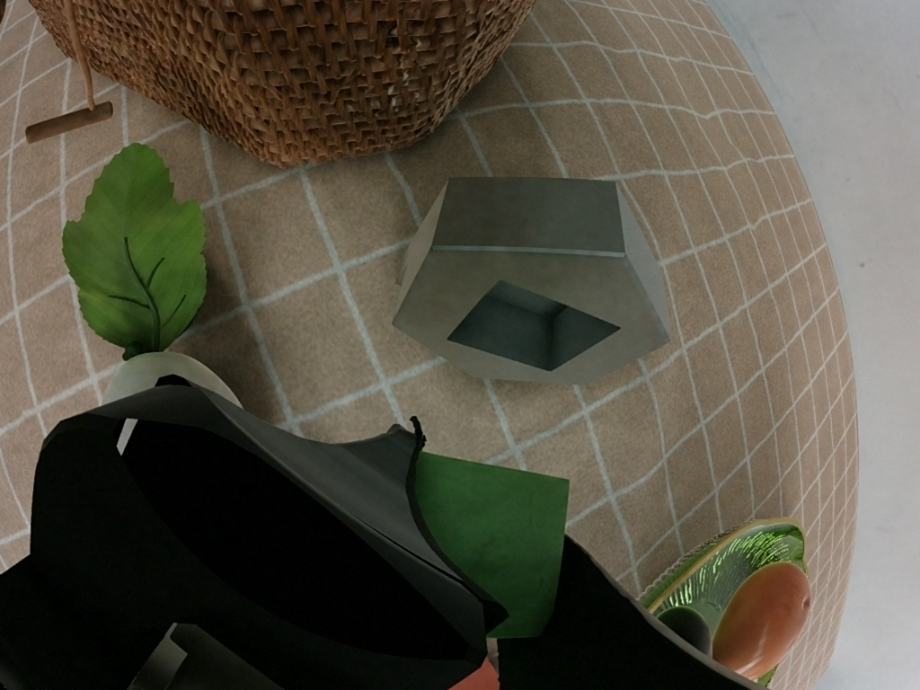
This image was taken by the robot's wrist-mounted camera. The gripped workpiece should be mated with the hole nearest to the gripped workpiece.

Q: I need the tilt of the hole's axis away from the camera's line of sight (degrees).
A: 61°
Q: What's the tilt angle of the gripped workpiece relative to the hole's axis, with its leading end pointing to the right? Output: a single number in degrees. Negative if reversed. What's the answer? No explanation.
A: 0
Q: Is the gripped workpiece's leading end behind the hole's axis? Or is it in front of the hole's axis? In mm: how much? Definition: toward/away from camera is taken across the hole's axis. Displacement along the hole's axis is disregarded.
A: In front, 6.6 mm
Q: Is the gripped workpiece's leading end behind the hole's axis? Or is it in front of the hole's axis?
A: In front
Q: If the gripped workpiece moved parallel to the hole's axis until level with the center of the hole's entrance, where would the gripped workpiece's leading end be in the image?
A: [486, 316]
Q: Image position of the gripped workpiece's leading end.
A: [463, 469]
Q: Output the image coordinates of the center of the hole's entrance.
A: [529, 333]
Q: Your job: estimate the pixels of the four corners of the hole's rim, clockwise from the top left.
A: [497, 278], [622, 327], [550, 372], [445, 339]
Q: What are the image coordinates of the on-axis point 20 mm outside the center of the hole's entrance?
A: [523, 402]
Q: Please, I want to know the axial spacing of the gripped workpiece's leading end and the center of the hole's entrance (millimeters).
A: 40.0 mm
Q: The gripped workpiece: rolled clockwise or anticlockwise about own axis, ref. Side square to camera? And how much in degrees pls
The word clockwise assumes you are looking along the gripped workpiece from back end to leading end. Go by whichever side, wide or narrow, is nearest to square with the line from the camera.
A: Clockwise, 20°
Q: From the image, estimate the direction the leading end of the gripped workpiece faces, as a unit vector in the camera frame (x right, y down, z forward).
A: [0.15, -0.89, 0.44]
